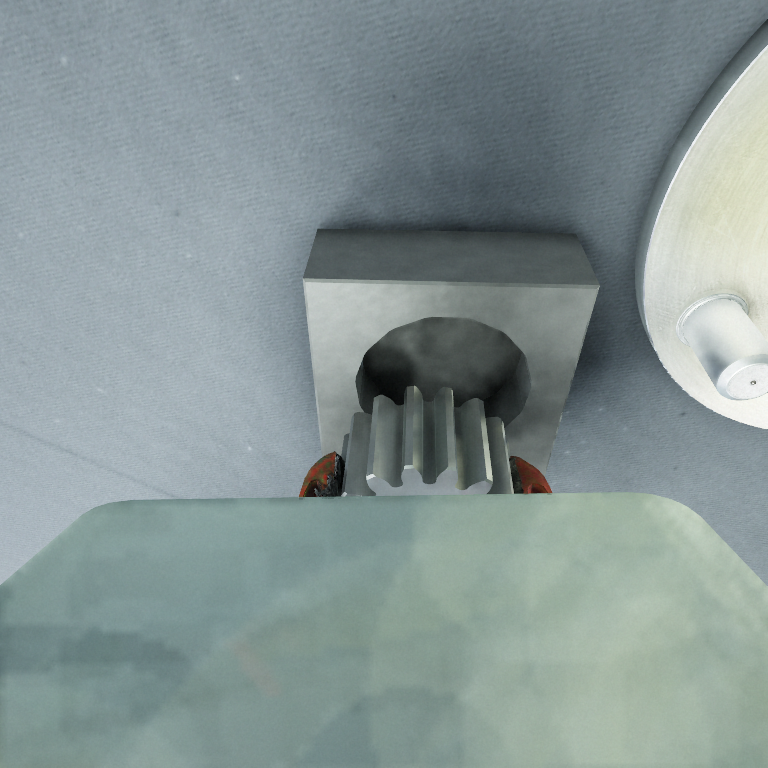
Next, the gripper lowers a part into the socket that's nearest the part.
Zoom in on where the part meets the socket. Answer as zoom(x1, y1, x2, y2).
zoom(220, 220, 540, 540)
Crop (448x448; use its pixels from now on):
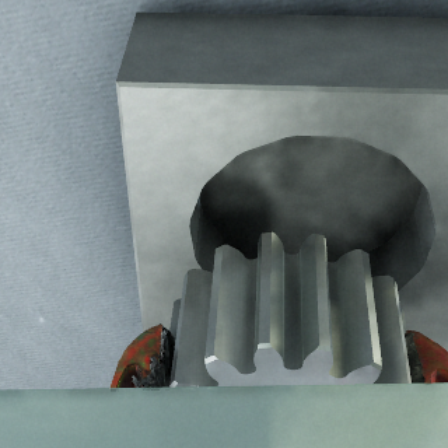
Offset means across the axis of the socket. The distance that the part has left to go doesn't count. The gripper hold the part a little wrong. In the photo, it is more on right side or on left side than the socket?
Left side
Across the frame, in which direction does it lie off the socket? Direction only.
left
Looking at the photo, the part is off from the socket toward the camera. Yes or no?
No
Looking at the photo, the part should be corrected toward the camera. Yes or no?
Yes
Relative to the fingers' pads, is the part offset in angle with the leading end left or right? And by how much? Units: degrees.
1 deg right
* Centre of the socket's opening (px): x=311, y=236
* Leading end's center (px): x=287, y=314
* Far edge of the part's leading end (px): x=290, y=385
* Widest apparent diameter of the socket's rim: 246 px
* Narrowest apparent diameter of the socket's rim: 183 px
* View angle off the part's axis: 47 deg
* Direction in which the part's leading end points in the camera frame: [0.05, -0.66, 0.75]
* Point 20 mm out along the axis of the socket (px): x=315, y=316
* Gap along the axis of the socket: 8 mm
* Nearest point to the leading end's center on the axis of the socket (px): x=312, y=267
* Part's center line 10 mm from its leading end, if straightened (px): x=287, y=356
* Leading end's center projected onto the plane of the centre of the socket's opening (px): x=286, y=282
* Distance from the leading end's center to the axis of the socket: 13 mm
